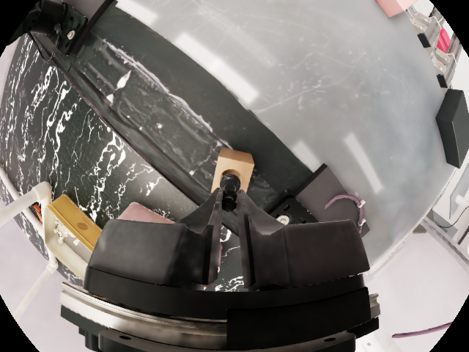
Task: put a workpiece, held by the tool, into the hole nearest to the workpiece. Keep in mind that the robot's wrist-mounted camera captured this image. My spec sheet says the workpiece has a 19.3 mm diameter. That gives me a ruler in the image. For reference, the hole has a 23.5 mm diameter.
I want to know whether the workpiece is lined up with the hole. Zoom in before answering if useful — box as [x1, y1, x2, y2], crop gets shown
[190, 120, 290, 220]
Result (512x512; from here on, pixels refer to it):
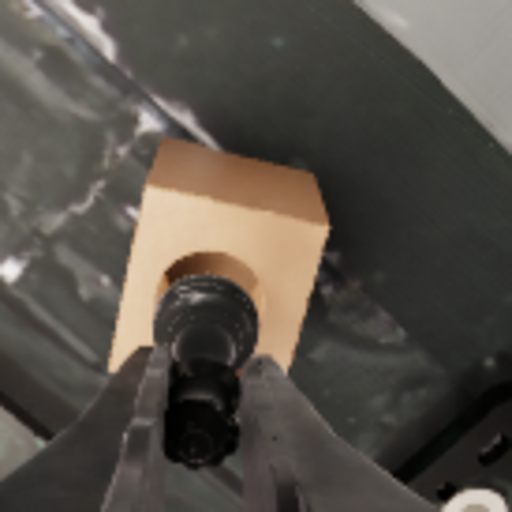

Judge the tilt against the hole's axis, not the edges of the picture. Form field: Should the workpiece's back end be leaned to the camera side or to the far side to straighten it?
The back end should be leaned 3° to the camera side.

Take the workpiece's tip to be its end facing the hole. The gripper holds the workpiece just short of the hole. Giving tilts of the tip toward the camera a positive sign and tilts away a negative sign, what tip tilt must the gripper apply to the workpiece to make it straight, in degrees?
-3°

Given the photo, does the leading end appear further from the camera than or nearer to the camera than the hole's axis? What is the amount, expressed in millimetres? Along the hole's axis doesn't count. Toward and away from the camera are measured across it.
7.9 mm nearer

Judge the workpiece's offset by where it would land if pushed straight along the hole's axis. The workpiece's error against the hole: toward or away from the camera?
Toward
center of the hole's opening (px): (209, 303)
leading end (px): (206, 322)
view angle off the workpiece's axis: 27°
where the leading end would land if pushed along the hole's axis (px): (210, 268)
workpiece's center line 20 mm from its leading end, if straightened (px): (202, 371)
